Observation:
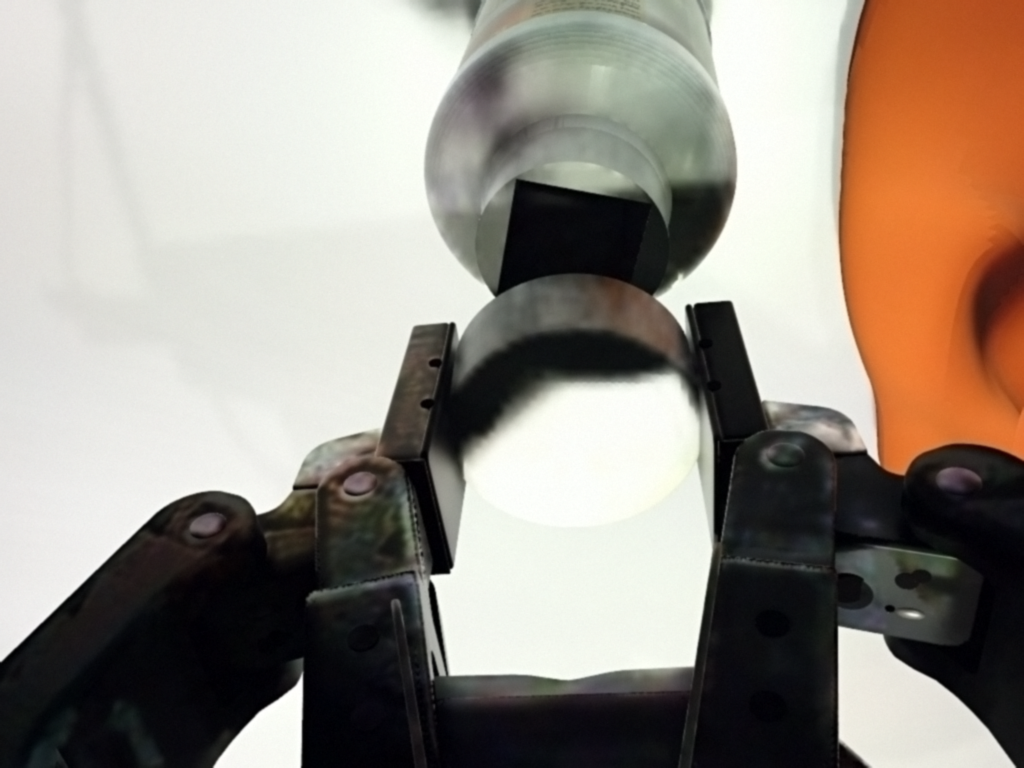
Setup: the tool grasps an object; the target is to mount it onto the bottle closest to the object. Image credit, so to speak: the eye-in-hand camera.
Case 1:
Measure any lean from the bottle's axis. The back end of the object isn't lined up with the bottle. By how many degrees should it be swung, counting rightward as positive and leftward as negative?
-4°
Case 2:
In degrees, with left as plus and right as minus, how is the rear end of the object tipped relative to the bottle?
-4°
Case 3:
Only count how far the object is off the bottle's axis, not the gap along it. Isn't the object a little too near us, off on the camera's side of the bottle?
No
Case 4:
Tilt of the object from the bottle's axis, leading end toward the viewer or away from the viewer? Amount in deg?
1° away
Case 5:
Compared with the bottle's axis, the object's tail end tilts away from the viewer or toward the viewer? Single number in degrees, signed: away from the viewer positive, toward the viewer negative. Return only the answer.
-1
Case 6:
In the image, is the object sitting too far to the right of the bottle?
Yes
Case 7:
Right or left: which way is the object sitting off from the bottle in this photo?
right
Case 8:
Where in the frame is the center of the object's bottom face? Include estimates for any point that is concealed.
[572, 377]
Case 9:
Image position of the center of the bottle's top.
[571, 252]
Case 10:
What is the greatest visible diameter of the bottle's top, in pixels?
195
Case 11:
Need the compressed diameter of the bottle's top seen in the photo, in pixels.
169
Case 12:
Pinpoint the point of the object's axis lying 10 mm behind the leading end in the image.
[573, 415]
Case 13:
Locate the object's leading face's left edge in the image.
[453, 372]
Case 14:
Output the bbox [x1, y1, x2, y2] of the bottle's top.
[475, 162, 669, 332]
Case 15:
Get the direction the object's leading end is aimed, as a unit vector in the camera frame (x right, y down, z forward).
[0.03, -0.60, 0.80]
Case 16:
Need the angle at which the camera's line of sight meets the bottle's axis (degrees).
30
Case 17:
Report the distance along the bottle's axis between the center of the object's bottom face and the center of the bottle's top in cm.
0.82 cm
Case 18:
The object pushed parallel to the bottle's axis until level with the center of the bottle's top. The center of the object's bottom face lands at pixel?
[574, 348]
